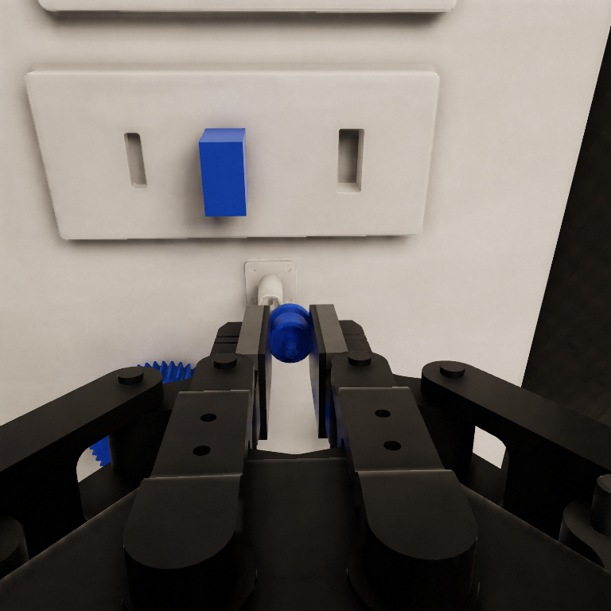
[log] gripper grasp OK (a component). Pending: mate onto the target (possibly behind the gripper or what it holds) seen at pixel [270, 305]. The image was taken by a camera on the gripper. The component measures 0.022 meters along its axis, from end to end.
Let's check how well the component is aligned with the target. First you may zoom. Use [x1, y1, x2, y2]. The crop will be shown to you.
[220, 280, 370, 430]
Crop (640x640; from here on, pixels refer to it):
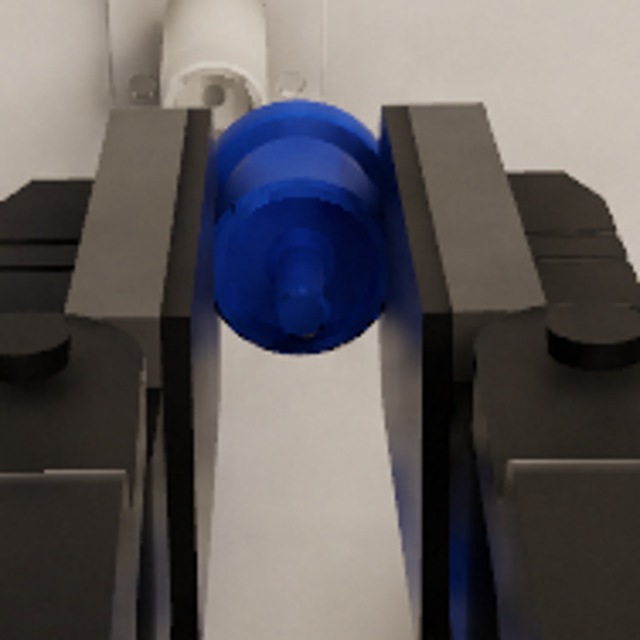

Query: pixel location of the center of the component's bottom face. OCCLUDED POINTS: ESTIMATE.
(297, 188)

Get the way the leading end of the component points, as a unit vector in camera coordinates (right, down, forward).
[-0.04, -0.33, 0.94]

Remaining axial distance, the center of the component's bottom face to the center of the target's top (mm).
15.8 mm

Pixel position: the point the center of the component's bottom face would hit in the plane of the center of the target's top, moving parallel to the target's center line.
(292, 79)

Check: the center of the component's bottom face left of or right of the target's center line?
right

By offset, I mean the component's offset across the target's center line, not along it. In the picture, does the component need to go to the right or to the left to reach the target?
It needs to go to the left.

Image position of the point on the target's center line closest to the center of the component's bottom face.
(212, 221)

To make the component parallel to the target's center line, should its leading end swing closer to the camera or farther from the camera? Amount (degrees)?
closer, 10.4 degrees

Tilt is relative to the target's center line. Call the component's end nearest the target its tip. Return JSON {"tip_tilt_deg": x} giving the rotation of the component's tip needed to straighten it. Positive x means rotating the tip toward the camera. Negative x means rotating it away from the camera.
{"tip_tilt_deg": 10.4}

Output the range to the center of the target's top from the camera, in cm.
18.5 cm

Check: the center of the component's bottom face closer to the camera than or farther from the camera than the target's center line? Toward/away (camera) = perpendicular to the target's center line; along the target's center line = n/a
closer

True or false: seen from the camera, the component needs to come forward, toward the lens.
False

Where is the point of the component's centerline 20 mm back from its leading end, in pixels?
(301, 304)

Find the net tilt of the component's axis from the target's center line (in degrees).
10.4 degrees
